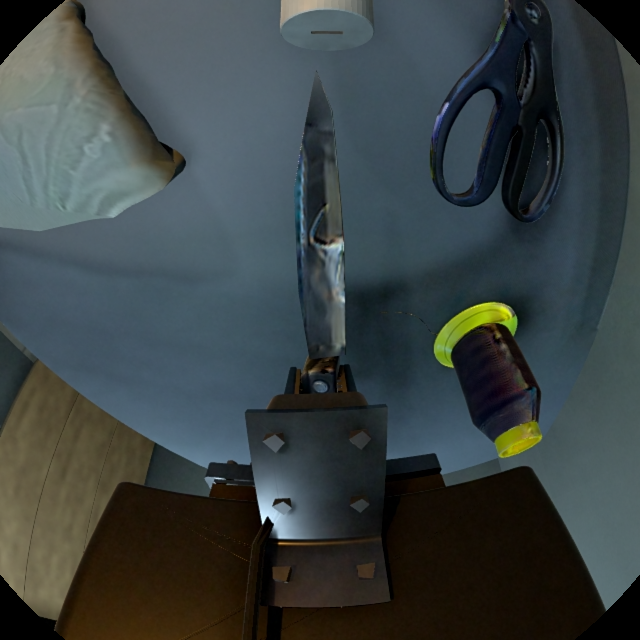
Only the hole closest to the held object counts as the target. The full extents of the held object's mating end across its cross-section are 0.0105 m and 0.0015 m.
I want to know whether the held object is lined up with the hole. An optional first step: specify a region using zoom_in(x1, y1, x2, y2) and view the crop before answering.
zoom_in(220, 0, 400, 180)
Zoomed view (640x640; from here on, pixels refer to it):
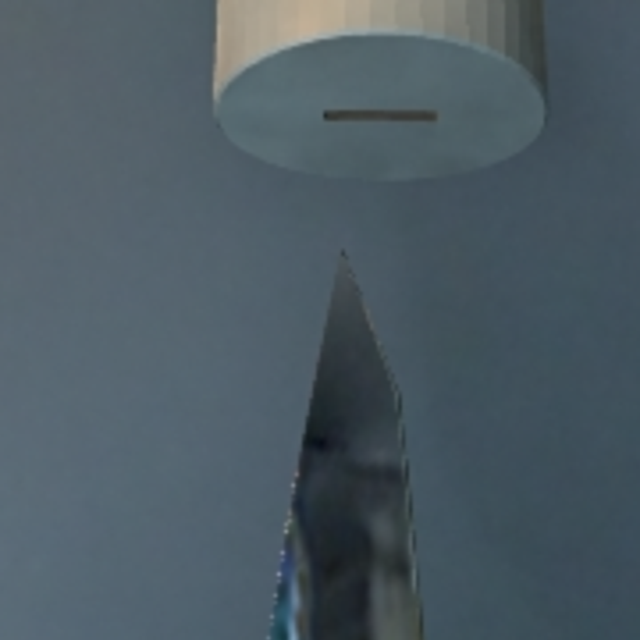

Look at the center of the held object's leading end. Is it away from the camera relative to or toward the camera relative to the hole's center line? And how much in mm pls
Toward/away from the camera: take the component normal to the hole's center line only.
Away, 2.1 mm

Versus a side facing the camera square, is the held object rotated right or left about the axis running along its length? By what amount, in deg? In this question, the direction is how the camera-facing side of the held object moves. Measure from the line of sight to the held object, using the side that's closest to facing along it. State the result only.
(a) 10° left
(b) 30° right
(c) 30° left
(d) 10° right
a

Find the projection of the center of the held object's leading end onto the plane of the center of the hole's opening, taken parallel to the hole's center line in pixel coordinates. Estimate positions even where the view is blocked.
[343, 125]

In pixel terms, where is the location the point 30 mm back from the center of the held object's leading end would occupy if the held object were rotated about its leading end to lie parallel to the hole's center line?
[342, 521]

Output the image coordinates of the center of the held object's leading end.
[342, 249]

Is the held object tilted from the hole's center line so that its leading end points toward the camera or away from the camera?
Toward

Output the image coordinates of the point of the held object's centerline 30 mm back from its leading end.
[356, 523]

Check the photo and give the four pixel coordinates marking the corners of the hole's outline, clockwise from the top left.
[323, 110], [439, 112], [438, 121], [324, 120]

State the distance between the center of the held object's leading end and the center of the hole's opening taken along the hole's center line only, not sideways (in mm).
16.1 mm

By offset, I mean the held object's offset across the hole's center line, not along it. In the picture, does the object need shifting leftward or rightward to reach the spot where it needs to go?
It needs shifting rightward.

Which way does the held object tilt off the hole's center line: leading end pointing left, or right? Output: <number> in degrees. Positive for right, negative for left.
-3

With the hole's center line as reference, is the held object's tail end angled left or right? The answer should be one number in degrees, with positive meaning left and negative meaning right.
-3

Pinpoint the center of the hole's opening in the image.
[381, 115]

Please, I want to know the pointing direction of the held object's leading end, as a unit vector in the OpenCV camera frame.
[-0.04, -0.86, -0.51]
